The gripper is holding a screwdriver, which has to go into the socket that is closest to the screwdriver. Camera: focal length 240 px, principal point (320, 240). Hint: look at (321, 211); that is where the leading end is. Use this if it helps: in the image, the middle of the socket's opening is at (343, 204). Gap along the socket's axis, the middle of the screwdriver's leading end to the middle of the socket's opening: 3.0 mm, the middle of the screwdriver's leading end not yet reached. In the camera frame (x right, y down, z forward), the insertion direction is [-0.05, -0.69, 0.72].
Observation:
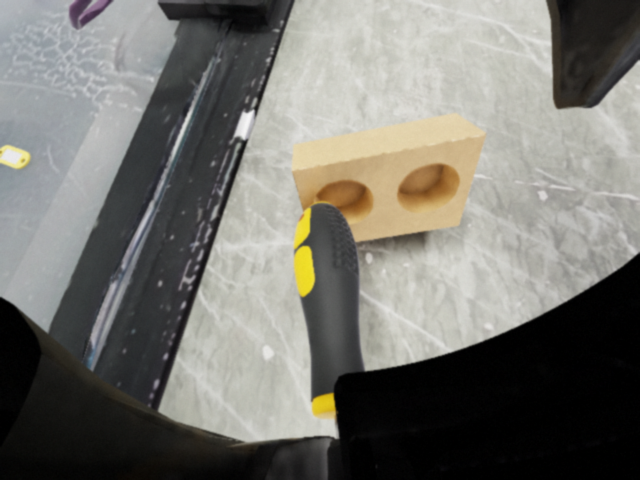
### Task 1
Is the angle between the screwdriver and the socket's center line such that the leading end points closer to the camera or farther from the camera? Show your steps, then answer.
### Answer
If it were straight, the screwdriver would be seen about 37° from end-on
It's seen about 39° from end-on
Its back end leans 39 - 37 = 2° farther from the camera, so its leading end points closer to the camera
=> closer
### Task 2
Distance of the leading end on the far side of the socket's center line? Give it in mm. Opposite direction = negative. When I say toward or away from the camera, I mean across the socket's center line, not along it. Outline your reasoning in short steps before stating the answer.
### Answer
Leading end at (321, 211), socket at (343, 204)
Gap along the axis ≈ 3.0 mm
Pushed straight in, it lands at (320, 208)
Its miss has a component of 0.7 px farther from the camera
Scale that way ≈ 1.32 px/mm
Offset = 0.7 / 1.32 = 0.5 mm
=> +0.5
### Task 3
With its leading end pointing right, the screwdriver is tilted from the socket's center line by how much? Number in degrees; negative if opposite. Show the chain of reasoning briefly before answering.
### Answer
Leading end at (321, 211)
50 mm back along its center line: (328, 279)
If it were straight, that would be at (326, 277)
The difference has a component of 0.7 px right
At about 2.17 px/mm, that's 0.7 / 2.17 = 0.3 mm
Its back end leans asin(0.3 / 50) = 0° that way
=> 0
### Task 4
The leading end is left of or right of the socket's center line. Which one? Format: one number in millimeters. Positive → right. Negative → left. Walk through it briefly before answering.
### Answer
Leading end at (321, 211), socket at (343, 204)
Gap along the axis ≈ 3.0 mm
Pushed straight in, it lands at (320, 208)
Its miss has a component of 23.5 px left
Scale that way ≈ 1.63 px/mm
Offset = 23.5 / 1.63 = 14.4 mm
=> -14.4
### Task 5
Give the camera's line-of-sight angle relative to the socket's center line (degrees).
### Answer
36°
